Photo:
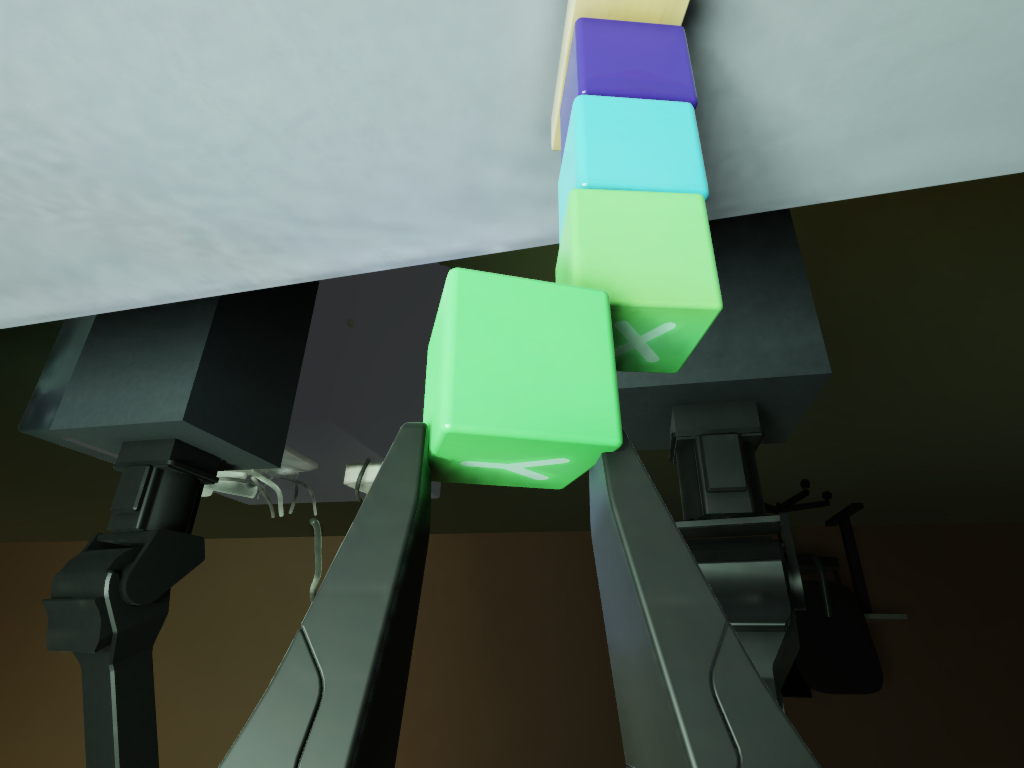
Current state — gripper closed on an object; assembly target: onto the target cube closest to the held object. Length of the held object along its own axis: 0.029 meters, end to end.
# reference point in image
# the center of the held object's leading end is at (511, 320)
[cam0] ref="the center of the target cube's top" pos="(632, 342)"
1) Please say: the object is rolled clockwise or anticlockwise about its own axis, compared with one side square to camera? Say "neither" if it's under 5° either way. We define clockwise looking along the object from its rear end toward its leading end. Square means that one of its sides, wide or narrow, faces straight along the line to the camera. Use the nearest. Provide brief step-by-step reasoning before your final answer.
Across its leading end, its midline runs from (436, 309) to (581, 330)
Square to the camera, that would run from (436, 320) to (586, 319)
So it's rolled about 15° clockwise
Answer: Clockwise
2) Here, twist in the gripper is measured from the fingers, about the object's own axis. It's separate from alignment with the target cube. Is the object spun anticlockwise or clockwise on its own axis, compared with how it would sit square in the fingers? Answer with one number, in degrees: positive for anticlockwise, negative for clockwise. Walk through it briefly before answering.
Across its leading end, its midline runs from (436, 309) to (581, 330)
Square in the fingers, that would run from (436, 319) to (586, 321)
So it's rolled about 13° clockwise
Answer: -13
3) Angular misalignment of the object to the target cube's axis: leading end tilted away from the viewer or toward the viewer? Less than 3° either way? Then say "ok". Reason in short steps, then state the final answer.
Leading end at (511, 320)
20 mm back along its center line: (512, 415)
If it were straight, that would be at (509, 415)
The difference has a component of 0.2 px away from the viewer
At about 2.21 px/mm, that's 0.2 / 2.21 = 0.1 mm
Its rear end leans asin(0.1 / 20) = 0° that way
Answer: ok
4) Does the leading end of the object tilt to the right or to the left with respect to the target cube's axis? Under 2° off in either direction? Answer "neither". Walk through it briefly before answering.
Leading end at (511, 320)
20 mm back along its center line: (512, 415)
If it were straight, that would be at (509, 415)
The difference has a component of 2.7 px to the right
At about 5.53 px/mm, that's 2.7 / 5.53 = 0.5 mm
Its rear end leans asin(0.5 / 20) = 1° that way, so its leading end points to the left
Answer: neither
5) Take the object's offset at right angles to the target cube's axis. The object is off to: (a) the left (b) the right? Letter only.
a
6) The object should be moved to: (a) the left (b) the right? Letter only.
b
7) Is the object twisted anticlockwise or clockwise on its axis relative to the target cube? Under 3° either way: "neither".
Clockwise
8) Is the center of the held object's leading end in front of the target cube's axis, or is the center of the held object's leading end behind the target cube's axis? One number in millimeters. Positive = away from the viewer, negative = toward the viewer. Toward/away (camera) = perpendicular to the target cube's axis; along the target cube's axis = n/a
-13.5
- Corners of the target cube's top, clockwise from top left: (573, 301), (727, 307), (679, 375), (555, 371)
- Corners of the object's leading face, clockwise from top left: (449, 262), (612, 288), (557, 362), (427, 346)
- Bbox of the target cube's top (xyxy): [555, 301, 727, 375]
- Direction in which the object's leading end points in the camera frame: [-0.01, -0.90, 0.43]
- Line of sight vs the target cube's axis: 61°
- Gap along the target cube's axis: 1.4 mm
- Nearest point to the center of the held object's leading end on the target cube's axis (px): (632, 348)
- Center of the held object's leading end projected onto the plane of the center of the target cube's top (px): (511, 314)
